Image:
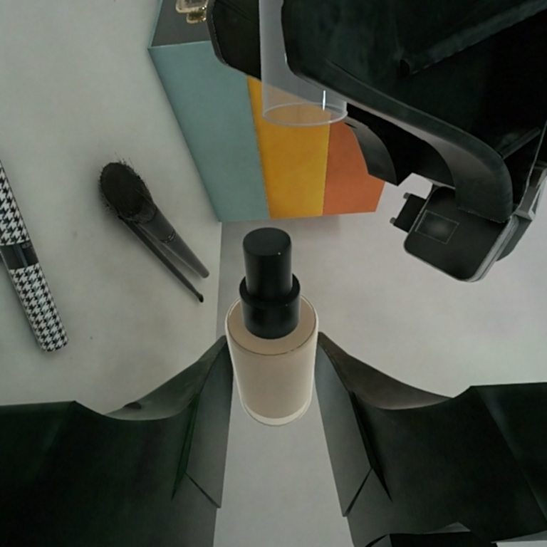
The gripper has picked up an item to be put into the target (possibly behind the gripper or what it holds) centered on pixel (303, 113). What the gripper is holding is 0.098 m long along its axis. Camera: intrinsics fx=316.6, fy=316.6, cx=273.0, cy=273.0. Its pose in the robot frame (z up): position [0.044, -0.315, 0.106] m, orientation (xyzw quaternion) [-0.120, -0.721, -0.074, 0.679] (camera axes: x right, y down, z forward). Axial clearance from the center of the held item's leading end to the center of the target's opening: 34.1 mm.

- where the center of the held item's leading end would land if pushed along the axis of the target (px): [259, 124]
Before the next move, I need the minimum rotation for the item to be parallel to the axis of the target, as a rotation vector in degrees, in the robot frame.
[0, 0, -2]
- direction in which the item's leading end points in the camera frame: [-0.03, -0.74, -0.67]
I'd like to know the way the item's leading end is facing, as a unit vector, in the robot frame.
[0.44, -0.90, 0.05]
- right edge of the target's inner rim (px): [344, 112]
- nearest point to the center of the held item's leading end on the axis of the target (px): [301, 224]
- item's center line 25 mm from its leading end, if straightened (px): [270, 295]
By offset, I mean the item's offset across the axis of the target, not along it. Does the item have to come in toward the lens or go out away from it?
out
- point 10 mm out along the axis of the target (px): [303, 151]
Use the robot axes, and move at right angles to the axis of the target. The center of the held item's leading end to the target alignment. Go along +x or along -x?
-x
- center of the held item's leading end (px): [266, 239]
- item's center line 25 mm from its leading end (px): [269, 294]
